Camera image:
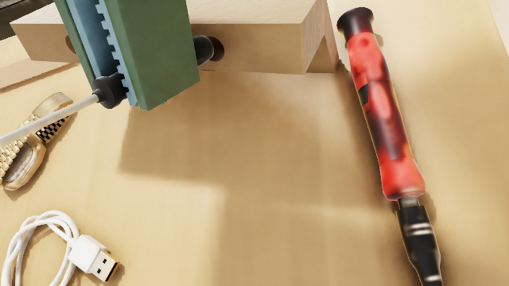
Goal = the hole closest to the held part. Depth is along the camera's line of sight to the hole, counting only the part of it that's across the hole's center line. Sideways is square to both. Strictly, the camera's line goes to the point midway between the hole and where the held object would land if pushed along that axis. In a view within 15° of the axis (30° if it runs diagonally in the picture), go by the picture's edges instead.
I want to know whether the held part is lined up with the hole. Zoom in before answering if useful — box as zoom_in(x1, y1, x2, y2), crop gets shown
zoom_in(160, 0, 260, 100)
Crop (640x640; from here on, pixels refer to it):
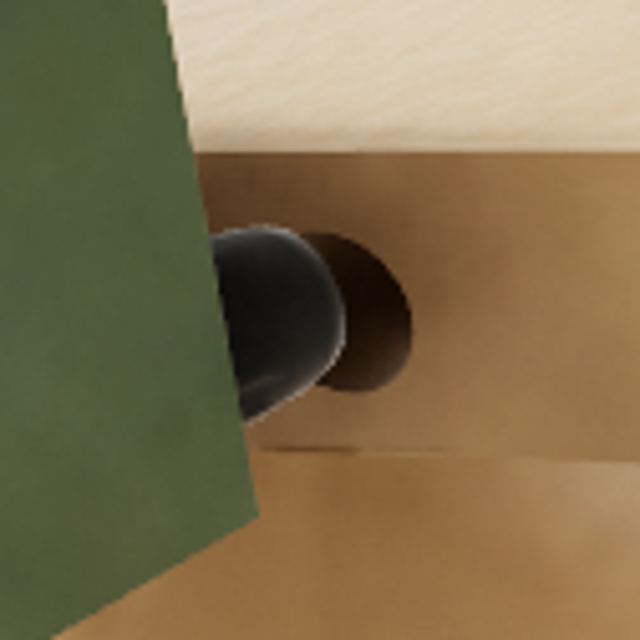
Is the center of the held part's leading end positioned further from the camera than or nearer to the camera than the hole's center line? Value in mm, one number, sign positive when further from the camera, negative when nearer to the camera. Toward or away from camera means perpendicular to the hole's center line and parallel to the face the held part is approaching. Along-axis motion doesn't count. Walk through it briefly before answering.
Leading end at (293, 299), hole at (334, 314)
Gap along the axis ≈ 7.3 mm
Pushed straight in, it lands at (345, 248)
Its miss has a component of 53.3 px nearer to the camera
Scale that way ≈ 12.7 px/mm
Offset = 53.3 / 12.7 = 4.2 mm
Answer: -4.2
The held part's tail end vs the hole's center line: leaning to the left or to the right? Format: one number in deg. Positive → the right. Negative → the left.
-13
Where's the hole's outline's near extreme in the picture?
(384, 264)
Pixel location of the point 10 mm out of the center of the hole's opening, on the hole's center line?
(263, 387)
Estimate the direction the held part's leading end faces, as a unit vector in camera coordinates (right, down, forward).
[0.51, -0.48, 0.71]
